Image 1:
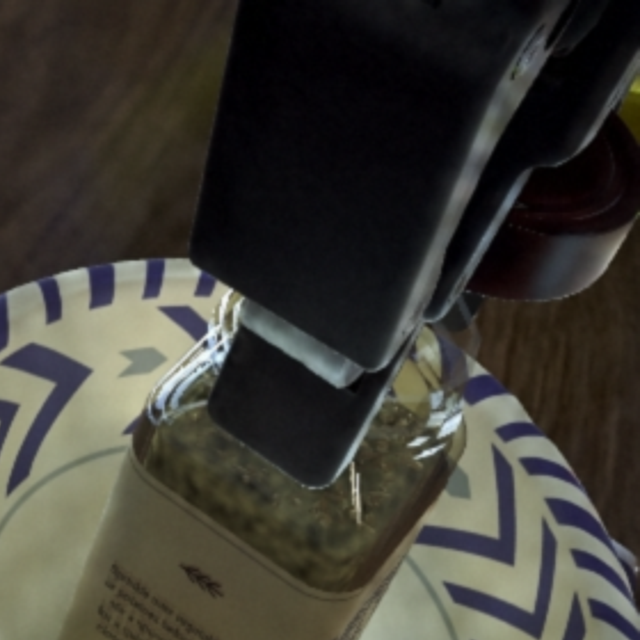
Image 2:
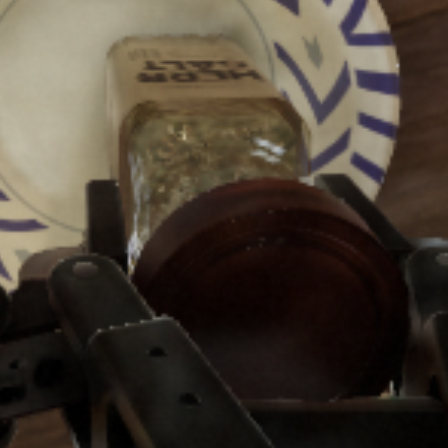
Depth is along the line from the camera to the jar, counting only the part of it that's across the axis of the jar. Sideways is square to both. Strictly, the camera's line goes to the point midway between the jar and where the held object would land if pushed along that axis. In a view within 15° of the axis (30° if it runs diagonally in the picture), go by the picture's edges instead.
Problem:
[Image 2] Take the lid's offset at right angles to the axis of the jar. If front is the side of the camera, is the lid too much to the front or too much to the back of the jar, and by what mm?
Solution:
Too much to the front, 6 mm.
